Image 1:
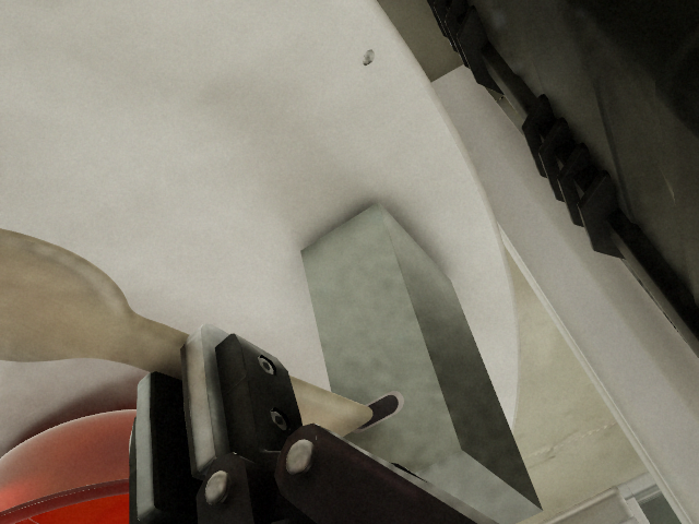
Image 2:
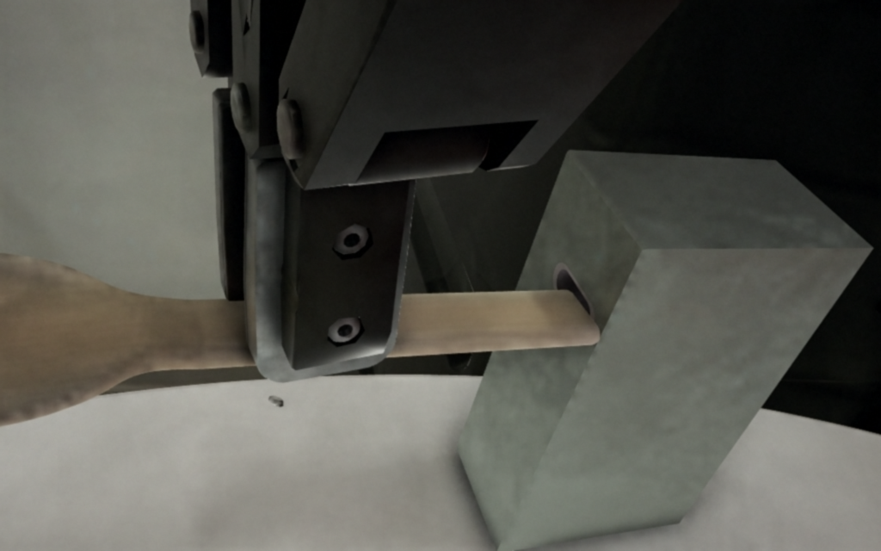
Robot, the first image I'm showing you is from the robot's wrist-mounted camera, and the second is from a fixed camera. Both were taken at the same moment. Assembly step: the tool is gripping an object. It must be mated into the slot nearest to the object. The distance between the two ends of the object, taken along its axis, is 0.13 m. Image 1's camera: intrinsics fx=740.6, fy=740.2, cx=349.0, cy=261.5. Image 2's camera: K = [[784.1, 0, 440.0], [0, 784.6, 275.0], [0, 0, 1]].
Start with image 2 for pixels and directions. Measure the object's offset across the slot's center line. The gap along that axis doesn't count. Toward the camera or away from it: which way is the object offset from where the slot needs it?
Toward
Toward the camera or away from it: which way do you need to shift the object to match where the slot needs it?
Away
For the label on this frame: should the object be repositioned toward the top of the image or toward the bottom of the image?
Top
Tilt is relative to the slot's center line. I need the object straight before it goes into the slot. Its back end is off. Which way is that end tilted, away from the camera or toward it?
Toward the camera.
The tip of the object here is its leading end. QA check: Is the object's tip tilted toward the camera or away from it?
The tip is tilted 8° away from the camera.
